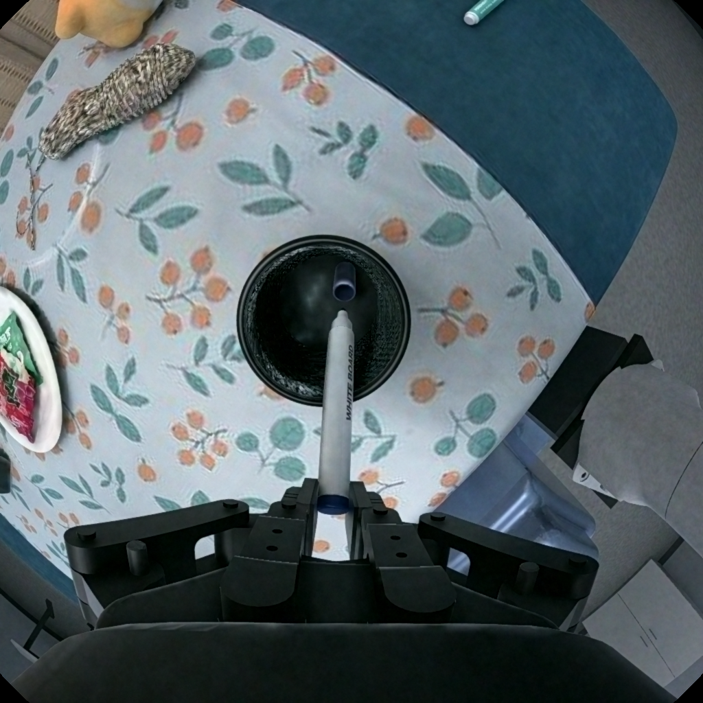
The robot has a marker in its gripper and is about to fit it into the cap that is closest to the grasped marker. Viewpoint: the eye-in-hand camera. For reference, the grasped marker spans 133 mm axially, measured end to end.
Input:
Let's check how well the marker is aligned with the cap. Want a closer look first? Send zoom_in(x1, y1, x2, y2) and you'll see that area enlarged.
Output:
zoom_in(310, 260, 410, 360)
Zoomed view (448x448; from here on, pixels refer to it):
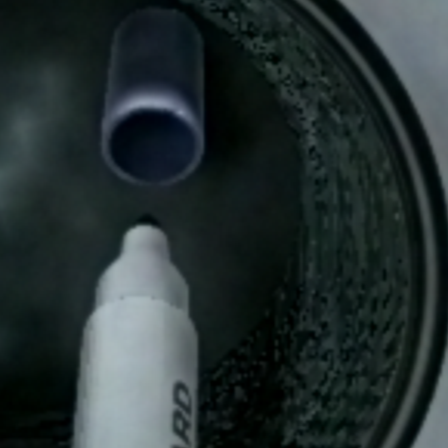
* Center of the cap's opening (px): (152, 147)
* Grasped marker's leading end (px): (146, 217)
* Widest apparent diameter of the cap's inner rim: 87 px
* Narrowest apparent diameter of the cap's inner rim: 69 px
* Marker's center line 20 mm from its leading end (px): (141, 307)
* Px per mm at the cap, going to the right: 6.4
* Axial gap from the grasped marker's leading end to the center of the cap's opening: 0.0152 m
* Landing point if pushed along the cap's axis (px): (150, 155)
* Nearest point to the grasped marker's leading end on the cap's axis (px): (149, 208)
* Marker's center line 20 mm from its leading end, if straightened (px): (142, 308)
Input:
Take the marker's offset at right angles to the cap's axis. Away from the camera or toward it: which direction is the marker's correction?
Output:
Toward the camera.
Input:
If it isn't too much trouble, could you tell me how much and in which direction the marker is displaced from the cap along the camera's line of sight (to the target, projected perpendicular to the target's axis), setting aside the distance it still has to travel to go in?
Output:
1.8 mm away from the camera
